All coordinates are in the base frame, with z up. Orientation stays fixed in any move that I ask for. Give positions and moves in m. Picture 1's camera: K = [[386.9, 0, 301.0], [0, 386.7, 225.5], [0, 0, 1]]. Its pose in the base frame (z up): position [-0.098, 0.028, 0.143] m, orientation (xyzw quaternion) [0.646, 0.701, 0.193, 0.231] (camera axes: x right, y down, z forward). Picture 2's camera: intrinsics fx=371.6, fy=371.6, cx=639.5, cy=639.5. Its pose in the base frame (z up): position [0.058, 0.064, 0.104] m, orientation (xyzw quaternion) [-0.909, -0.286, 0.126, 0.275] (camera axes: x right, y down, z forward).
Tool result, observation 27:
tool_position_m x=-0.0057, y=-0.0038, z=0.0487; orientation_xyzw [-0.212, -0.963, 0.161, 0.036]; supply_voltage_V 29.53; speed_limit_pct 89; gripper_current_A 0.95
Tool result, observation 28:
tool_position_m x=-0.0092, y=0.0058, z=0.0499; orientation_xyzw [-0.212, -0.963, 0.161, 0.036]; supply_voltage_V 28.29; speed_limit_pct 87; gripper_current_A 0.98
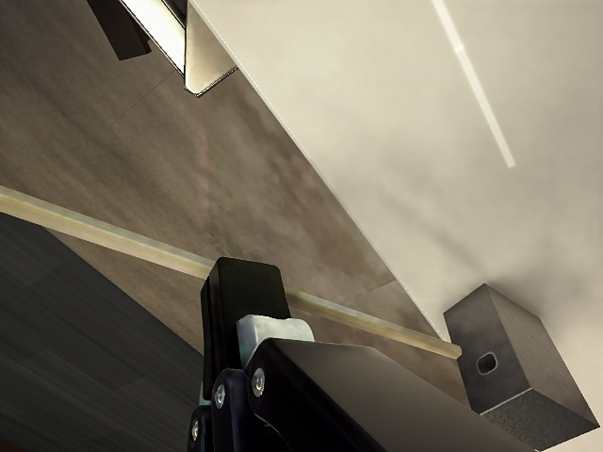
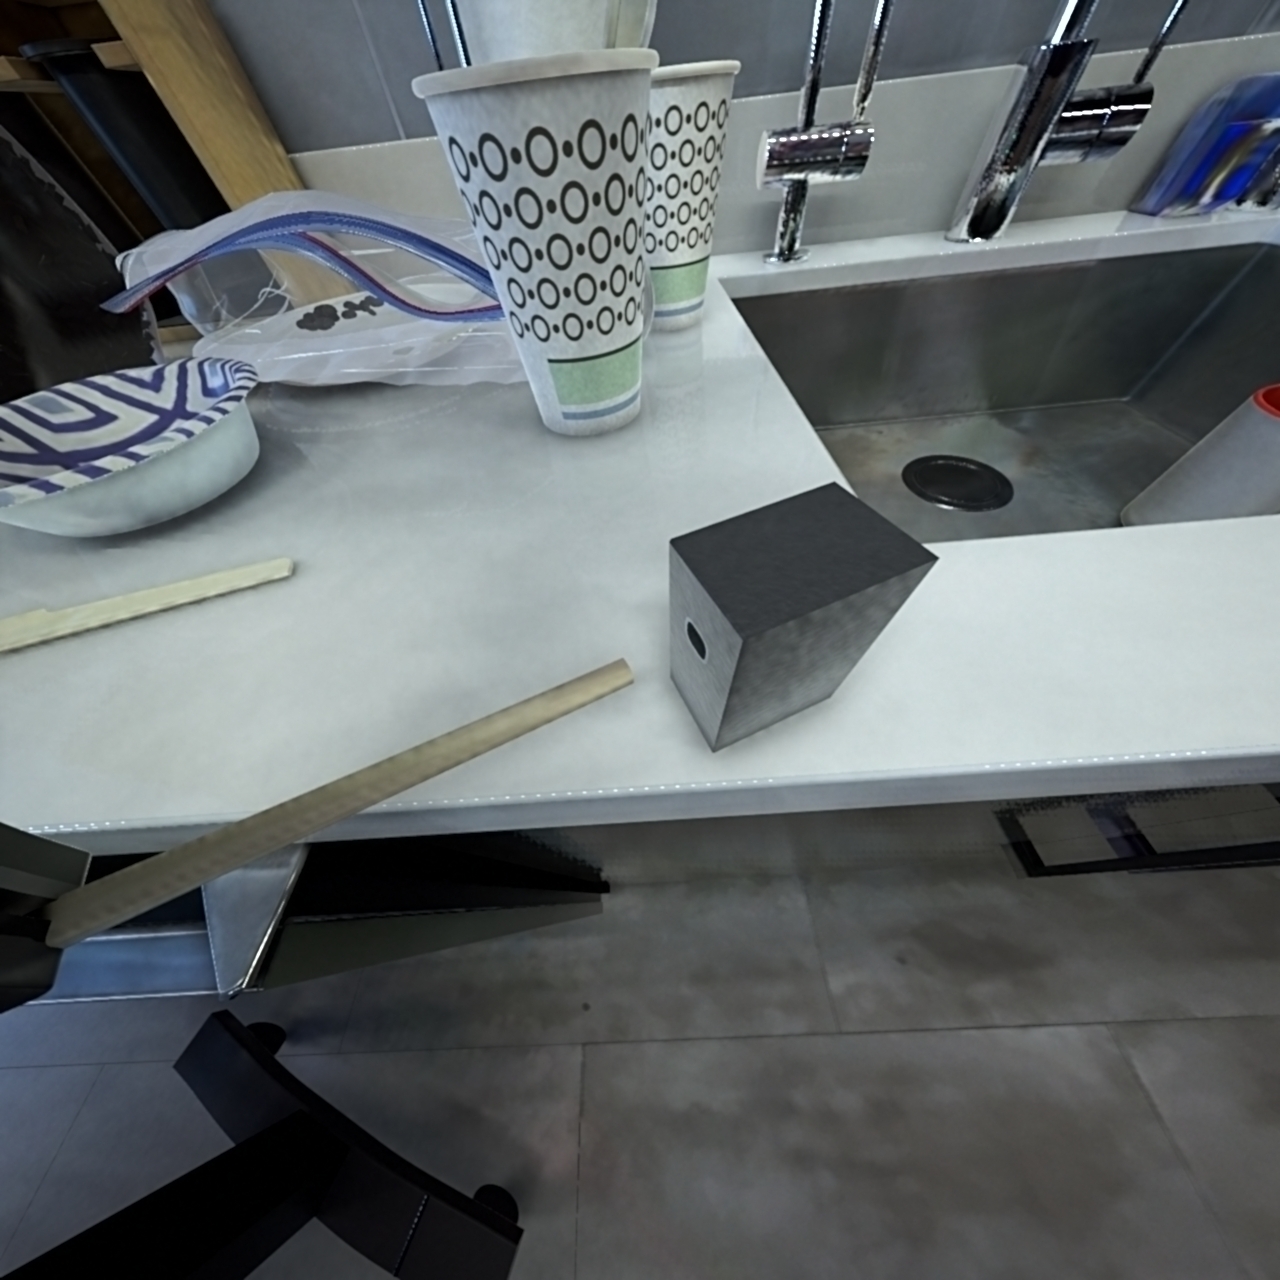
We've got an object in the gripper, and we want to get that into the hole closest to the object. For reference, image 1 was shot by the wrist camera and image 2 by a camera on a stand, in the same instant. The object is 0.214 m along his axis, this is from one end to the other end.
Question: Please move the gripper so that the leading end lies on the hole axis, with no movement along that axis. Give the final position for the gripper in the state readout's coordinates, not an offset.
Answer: x=-0.0103, y=0.0064, z=0.0484

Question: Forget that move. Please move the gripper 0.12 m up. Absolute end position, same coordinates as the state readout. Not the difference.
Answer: x=-0.0092, y=0.0058, z=0.1699
